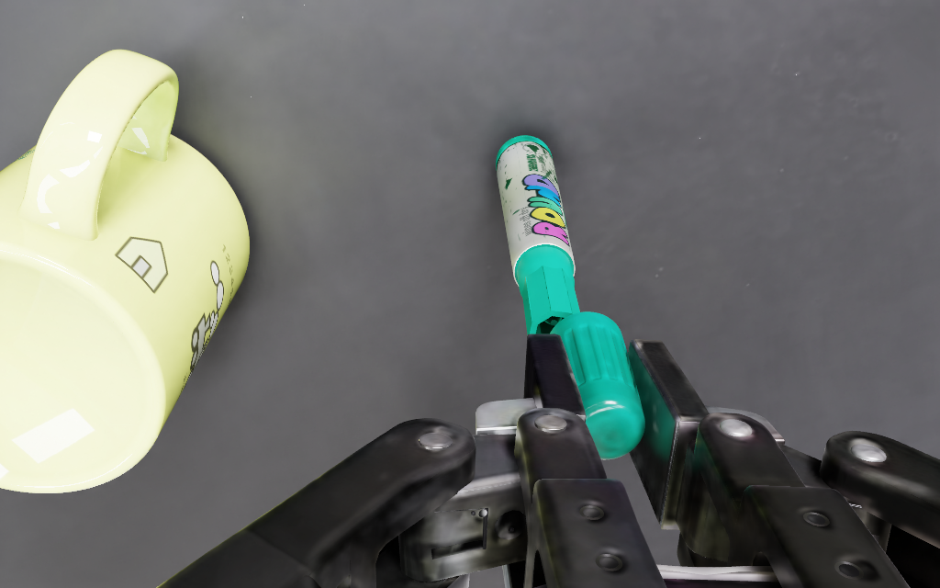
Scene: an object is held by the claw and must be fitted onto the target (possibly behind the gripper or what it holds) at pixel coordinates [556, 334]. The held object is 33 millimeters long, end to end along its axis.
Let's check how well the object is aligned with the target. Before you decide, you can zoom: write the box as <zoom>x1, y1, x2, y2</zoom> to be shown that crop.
<zoom>450, 280, 690, 520</zoom>
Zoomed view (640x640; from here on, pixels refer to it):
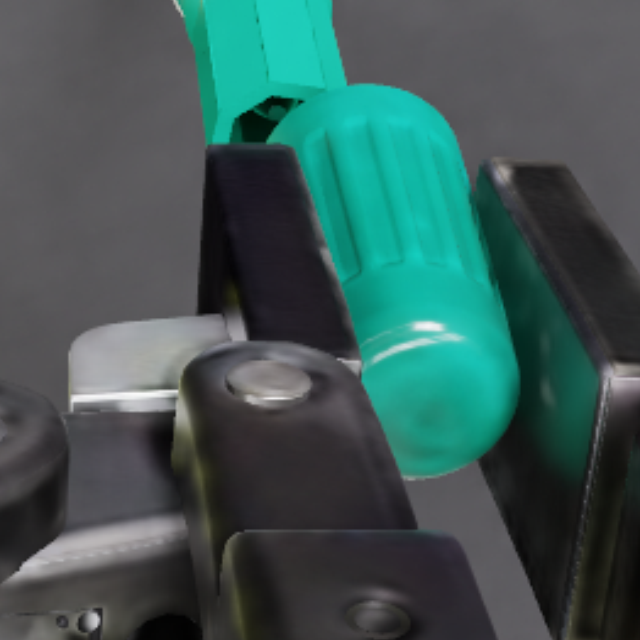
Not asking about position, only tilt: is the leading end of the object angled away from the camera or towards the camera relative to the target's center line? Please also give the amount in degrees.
away, 3 deg
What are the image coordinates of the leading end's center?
[357, 173]
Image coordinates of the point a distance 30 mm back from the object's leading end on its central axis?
[413, 387]
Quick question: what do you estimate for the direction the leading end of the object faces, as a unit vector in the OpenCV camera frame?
[0.00, -0.45, 0.89]
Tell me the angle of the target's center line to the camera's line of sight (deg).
33 deg
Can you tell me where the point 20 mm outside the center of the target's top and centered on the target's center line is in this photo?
[308, 283]
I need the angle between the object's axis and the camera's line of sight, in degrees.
32 deg
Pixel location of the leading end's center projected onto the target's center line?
[288, 173]
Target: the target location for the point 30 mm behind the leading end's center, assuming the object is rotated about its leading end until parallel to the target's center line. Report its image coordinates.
[412, 403]
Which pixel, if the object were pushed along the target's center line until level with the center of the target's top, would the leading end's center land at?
[350, 144]
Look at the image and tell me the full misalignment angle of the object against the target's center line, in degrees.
3 deg
